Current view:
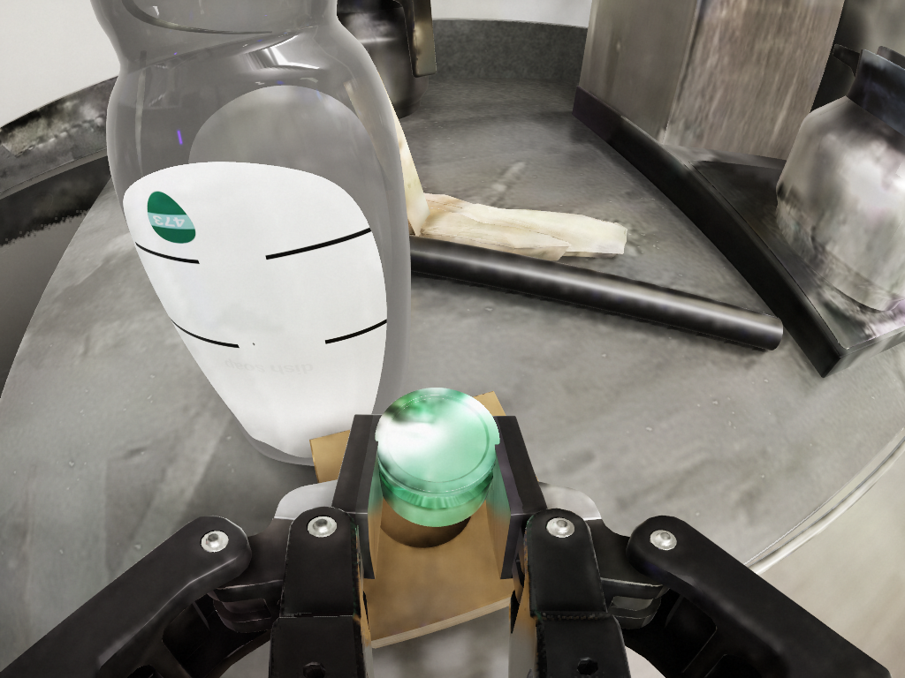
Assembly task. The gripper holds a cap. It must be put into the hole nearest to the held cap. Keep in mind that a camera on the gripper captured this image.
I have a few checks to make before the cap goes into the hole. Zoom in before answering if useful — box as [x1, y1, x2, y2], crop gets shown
[320, 400, 530, 610]
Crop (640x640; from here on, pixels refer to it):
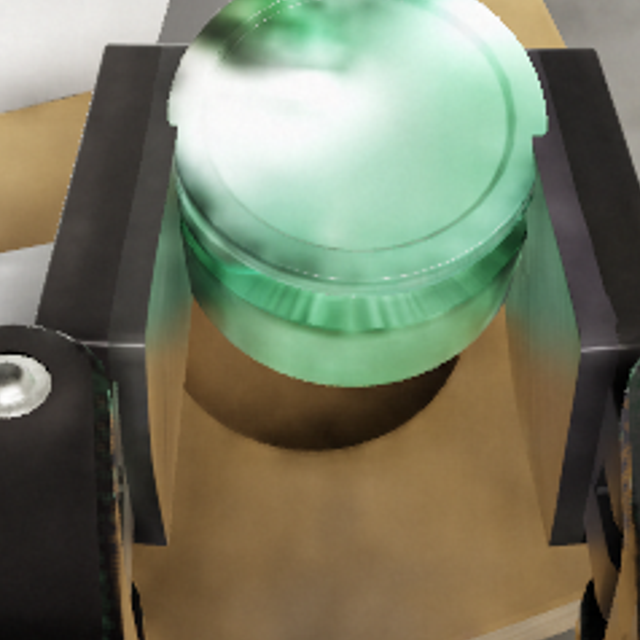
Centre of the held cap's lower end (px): (349, 228)
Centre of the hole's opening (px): (312, 302)
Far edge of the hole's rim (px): (309, 165)
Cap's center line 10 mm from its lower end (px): (351, 173)
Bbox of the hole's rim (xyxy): [156, 165, 468, 451]
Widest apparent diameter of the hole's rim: 312 px
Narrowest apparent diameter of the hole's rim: 284 px
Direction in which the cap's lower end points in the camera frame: [-0.05, 0.70, 0.71]
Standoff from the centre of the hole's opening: 25 mm
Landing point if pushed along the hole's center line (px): (348, 324)
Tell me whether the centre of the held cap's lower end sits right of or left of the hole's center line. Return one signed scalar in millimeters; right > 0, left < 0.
4
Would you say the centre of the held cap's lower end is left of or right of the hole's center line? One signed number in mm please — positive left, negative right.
-4
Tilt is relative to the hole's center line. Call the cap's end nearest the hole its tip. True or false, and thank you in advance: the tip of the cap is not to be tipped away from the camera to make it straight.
False
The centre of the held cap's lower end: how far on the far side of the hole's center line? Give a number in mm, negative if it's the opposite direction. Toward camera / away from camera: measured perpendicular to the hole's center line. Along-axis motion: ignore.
-3
